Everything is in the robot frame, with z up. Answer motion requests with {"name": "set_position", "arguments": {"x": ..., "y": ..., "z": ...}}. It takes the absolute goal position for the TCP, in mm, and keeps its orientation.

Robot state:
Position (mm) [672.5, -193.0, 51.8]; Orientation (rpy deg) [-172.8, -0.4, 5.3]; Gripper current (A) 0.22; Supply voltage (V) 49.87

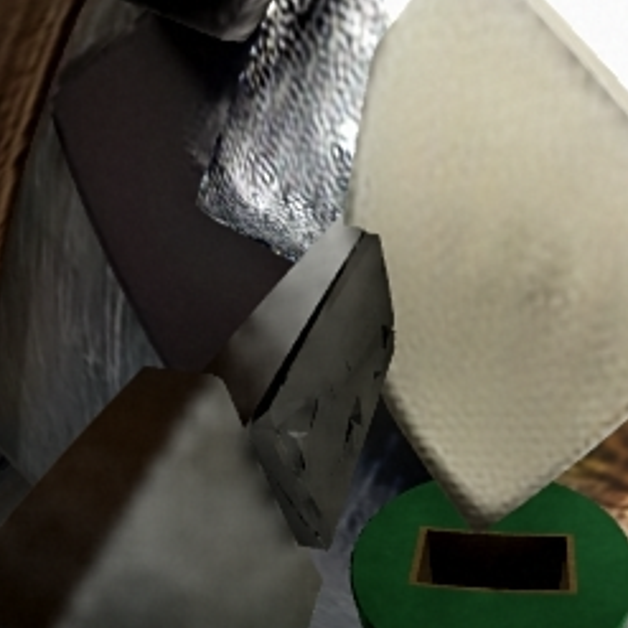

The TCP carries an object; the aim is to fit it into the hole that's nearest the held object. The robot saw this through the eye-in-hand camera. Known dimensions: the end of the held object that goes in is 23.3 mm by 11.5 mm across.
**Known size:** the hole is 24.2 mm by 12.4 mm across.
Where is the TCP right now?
[672.5, -193.0, 51.8]
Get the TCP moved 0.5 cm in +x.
{"name": "set_position", "arguments": {"x": 677.5, "y": -193.0, "z": 51.8}}
